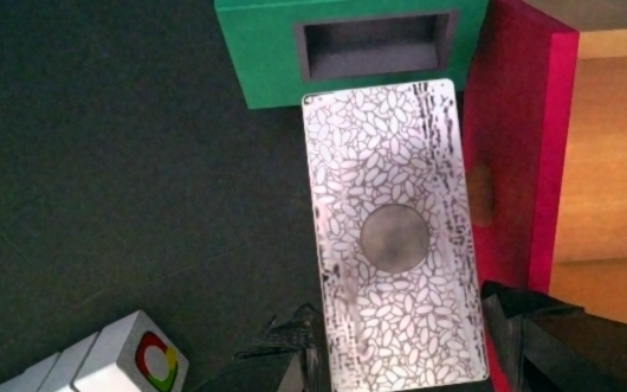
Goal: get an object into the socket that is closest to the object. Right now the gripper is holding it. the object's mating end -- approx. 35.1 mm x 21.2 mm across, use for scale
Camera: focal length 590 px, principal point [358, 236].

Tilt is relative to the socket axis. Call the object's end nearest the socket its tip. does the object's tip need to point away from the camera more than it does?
yes
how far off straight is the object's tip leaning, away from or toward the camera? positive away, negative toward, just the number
-21°
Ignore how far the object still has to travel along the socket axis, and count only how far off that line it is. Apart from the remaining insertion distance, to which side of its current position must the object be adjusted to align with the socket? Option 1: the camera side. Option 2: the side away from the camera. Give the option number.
2
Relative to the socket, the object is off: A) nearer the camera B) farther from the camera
A
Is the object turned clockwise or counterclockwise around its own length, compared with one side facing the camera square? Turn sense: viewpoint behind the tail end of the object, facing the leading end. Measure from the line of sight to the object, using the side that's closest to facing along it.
Clockwise
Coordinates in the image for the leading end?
[374, 95]
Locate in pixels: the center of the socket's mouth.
[375, 48]
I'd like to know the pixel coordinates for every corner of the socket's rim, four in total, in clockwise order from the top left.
[302, 25], [449, 13], [438, 67], [310, 79]
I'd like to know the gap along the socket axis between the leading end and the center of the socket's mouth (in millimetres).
16
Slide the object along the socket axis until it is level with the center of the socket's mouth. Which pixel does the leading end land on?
[368, 39]
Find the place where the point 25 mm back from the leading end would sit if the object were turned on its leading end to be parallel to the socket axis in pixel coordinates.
[386, 188]
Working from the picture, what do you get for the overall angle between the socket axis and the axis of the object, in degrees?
21
